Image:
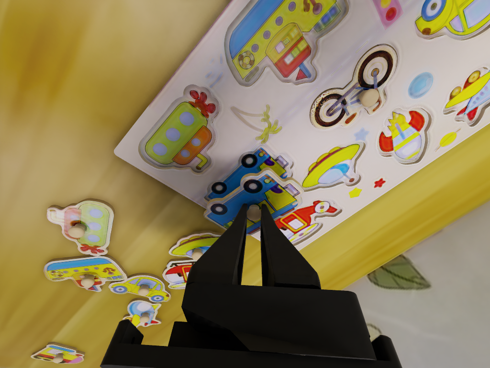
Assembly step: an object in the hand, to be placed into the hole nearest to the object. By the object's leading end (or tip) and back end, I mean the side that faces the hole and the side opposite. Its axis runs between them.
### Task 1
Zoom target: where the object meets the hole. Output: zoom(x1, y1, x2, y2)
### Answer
zoom(170, 100, 360, 290)
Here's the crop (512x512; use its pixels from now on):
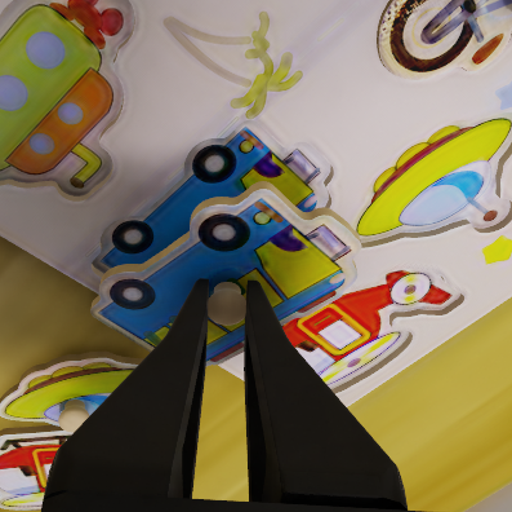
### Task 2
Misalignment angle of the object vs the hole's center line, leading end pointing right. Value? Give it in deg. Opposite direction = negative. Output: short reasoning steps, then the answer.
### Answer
Leading end at (225, 280)
10 mm back along its center line: (225, 305)
If it were straight, that would be at (231, 302)
The difference has a component of 6.9 px left
At about 3.53 px/mm, that's 6.9 / 3.53 = 2.0 mm
Its back end leans asin(2.0 / 10) = 12° that way, so its leading end points right
Answer: 12
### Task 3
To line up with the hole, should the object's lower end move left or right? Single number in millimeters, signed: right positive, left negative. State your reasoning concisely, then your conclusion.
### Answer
Leading end at (225, 280), hole at (217, 226)
Gap along the axis ≈ 23.5 mm
Pushed straight in, it lands at (213, 234)
Its miss has a component of 6.0 px left
Scale that way ≈ 3.05 px/mm
Offset = 6.0 / 3.05 = 2.0 mm
Answer: 2.0
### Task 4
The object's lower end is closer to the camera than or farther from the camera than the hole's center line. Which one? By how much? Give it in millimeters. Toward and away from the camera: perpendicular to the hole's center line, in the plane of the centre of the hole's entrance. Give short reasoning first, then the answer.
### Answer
Leading end at (225, 280), hole at (217, 226)
Gap along the axis ≈ 23.5 mm
Pushed straight in, it lands at (213, 234)
Its miss has a component of 6.4 px farther from the camera
Scale that way ≈ 2.47 px/mm
Offset = 6.4 / 2.47 = 2.6 mm
Answer: Farther, 2.6 mm
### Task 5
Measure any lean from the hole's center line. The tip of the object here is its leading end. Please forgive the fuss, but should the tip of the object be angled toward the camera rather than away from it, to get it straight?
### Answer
No
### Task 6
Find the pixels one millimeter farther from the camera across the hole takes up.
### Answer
2.5
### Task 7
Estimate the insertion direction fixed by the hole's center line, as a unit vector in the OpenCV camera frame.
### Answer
[-0.13, -0.56, 0.82]
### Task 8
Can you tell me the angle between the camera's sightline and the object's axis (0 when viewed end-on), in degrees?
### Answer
46°
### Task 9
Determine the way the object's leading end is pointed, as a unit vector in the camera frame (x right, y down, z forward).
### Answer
[0.04, -0.65, 0.76]
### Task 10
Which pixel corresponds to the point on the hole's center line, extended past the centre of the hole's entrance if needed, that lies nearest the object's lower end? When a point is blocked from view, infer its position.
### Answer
(230, 271)
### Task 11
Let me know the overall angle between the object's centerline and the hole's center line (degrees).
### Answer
12°
